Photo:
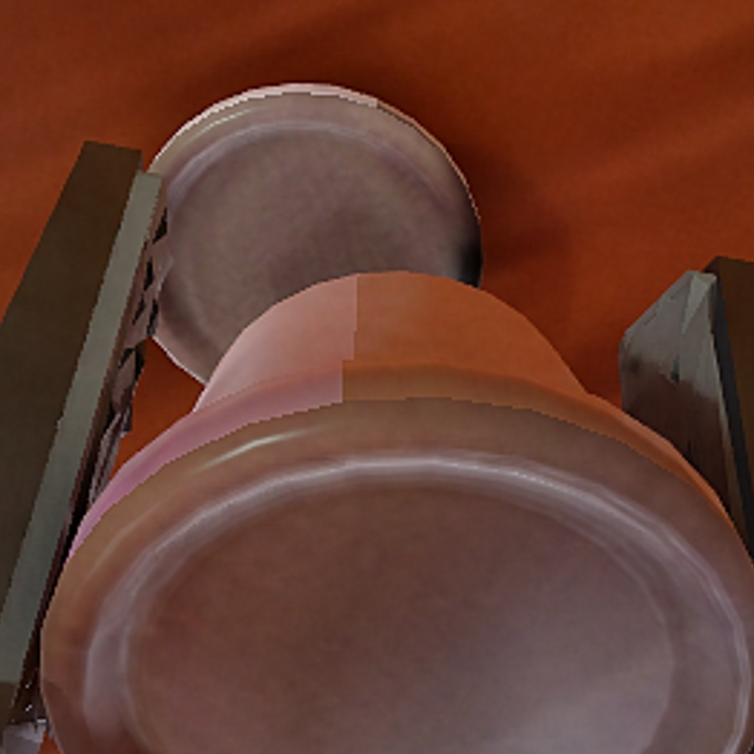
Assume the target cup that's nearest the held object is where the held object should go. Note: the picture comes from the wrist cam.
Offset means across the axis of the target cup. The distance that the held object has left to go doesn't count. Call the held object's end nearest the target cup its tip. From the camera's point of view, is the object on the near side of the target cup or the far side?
The near side.
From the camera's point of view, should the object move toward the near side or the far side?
Toward the far side.
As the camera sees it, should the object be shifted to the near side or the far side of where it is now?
the far side
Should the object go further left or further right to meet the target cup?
left
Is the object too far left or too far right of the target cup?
right
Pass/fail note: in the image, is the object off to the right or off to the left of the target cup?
Off to the right
